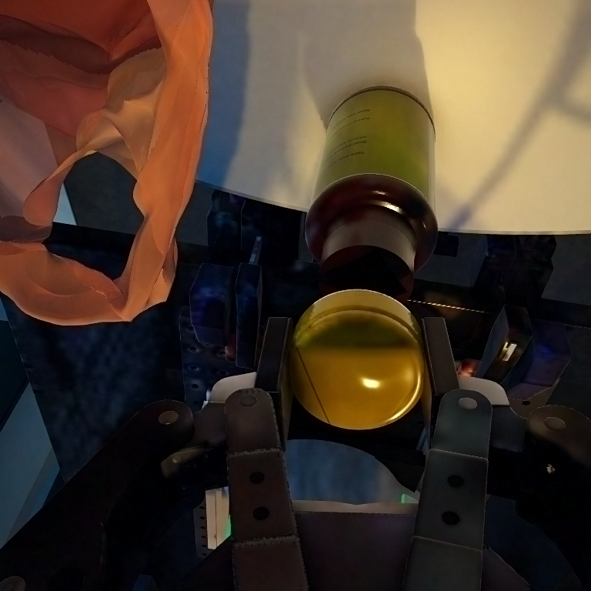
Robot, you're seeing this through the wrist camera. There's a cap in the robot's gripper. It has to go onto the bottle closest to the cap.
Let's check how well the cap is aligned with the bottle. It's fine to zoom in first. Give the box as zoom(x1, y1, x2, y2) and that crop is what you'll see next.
zoom(280, 210, 500, 430)
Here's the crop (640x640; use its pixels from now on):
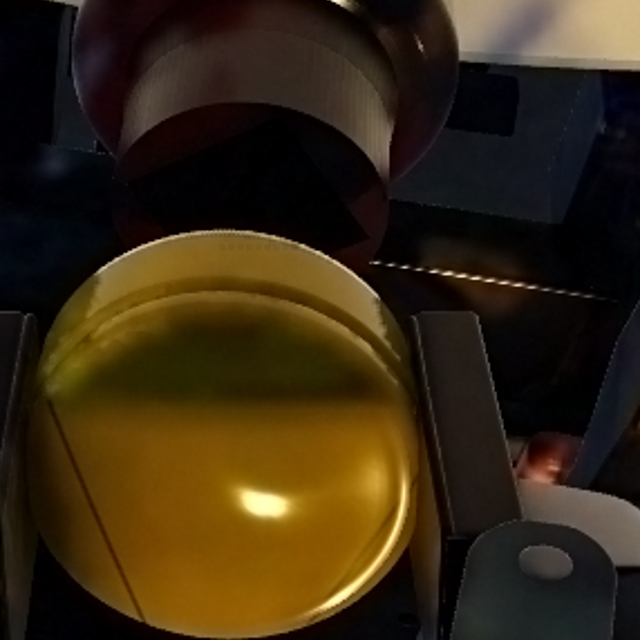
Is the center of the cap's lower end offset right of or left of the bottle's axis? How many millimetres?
left, 0.4 mm
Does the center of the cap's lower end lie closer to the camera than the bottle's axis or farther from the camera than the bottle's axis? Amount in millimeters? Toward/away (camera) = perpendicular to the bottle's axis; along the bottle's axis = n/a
closer, 0.5 mm
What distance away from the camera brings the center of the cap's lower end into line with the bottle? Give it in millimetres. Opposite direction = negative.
+0.5
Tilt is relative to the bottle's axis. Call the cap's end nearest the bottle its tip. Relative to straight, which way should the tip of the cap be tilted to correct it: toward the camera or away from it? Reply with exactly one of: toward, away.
toward
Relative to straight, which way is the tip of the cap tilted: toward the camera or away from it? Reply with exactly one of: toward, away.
away
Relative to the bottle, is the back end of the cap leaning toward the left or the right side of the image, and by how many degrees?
Toward the right side, 2 degrees
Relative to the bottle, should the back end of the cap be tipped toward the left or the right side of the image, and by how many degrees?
Toward the left side, 2 degrees
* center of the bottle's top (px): [247, 210]
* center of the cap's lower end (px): [224, 398]
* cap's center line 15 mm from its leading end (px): [222, 479]
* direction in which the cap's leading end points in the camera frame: [0.10, -0.46, 0.88]
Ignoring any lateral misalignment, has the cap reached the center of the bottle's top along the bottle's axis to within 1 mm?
no
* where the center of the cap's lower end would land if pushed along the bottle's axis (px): [244, 206]
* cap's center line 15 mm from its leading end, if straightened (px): [212, 509]
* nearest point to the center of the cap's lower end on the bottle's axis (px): [227, 402]
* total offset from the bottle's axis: 0.7 mm
